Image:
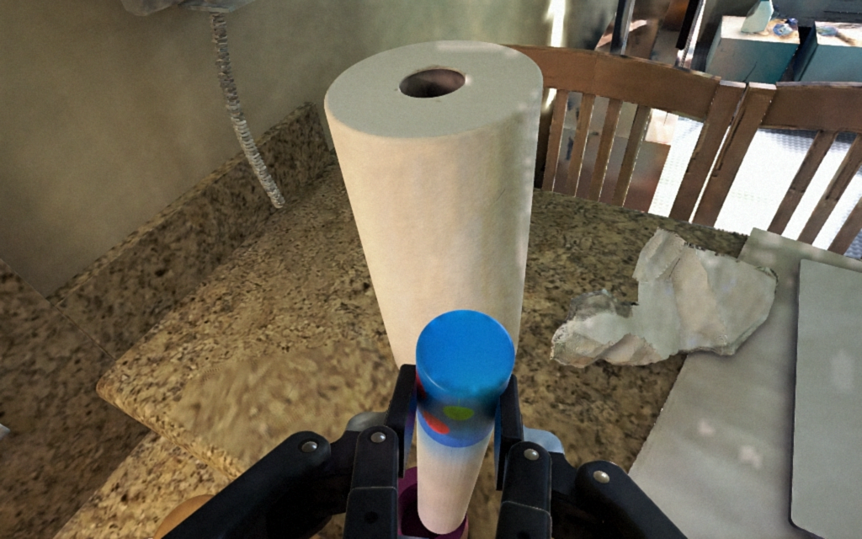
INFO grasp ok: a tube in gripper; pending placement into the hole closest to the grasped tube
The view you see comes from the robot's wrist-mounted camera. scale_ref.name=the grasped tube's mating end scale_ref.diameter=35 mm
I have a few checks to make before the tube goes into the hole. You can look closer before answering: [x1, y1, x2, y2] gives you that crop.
[360, 389, 510, 539]
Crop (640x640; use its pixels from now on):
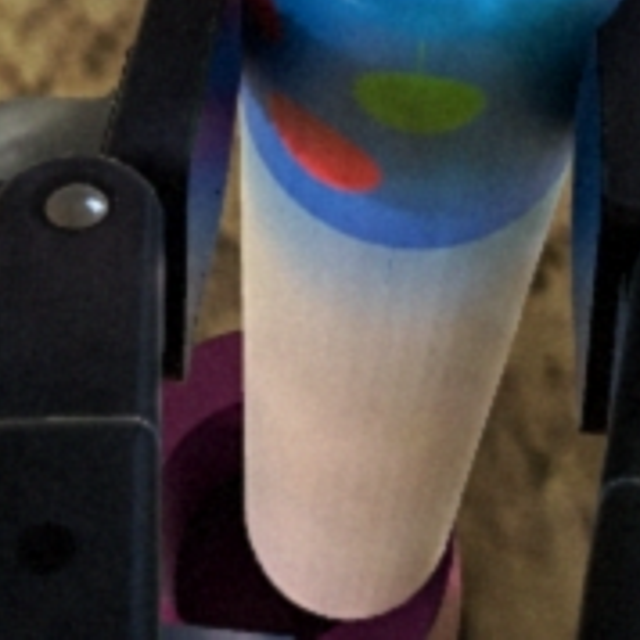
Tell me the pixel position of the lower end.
[348, 503]
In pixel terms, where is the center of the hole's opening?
[264, 520]
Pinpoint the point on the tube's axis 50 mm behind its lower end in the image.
[355, 421]
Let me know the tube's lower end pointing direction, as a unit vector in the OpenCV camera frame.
[0.00, 0.65, 0.76]
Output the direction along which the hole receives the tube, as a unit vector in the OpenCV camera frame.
[0.08, 0.68, 0.72]
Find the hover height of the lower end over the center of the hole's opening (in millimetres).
8.2 mm
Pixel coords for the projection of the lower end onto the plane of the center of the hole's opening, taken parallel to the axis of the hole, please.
[351, 518]
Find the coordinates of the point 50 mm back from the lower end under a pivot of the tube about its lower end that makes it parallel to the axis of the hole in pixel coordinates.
[325, 403]
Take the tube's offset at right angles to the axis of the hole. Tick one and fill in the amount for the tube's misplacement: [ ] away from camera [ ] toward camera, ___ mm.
Toward camera, 4.4 mm
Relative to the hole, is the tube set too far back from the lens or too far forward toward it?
Too far forward toward the lens, 4.4 mm.
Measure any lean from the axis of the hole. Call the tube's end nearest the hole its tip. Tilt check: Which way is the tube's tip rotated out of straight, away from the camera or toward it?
The tip is rotated 4° away from the camera.
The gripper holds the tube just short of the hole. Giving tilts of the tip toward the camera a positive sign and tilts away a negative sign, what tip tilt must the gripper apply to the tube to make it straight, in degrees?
+4°
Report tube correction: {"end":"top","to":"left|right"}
{"end":"top","to":"left"}
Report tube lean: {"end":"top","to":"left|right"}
{"end":"top","to":"right"}
